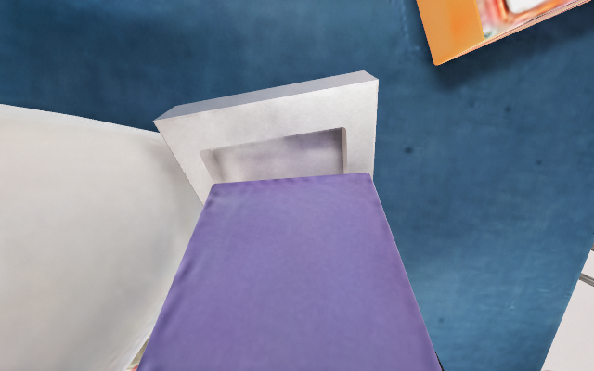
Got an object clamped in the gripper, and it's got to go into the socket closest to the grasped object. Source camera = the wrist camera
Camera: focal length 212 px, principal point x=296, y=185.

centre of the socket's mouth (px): x=285, y=198
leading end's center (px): x=297, y=224
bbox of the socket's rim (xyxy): [197, 126, 349, 245]
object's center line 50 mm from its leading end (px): x=297, y=329
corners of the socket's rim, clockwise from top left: x=197, y=150, x=346, y=126, x=349, y=233, x=245, y=245
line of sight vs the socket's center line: 40 degrees
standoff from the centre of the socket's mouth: 10.5 mm
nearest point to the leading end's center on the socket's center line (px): x=284, y=211
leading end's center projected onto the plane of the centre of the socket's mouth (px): x=296, y=211
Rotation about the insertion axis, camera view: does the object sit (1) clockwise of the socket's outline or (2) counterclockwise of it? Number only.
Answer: 1
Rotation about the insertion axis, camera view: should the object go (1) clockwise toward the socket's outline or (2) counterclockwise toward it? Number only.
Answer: 2
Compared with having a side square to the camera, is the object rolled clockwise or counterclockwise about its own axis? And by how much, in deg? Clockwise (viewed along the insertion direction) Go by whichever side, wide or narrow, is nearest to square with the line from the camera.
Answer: counterclockwise, 5 degrees
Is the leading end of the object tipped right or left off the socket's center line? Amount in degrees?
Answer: right, 1 degree
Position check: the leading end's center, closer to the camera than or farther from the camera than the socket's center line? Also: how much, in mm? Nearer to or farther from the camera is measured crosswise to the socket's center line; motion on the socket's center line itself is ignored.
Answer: farther, 9.9 mm
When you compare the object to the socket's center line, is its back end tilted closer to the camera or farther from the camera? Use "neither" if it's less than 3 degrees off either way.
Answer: farther
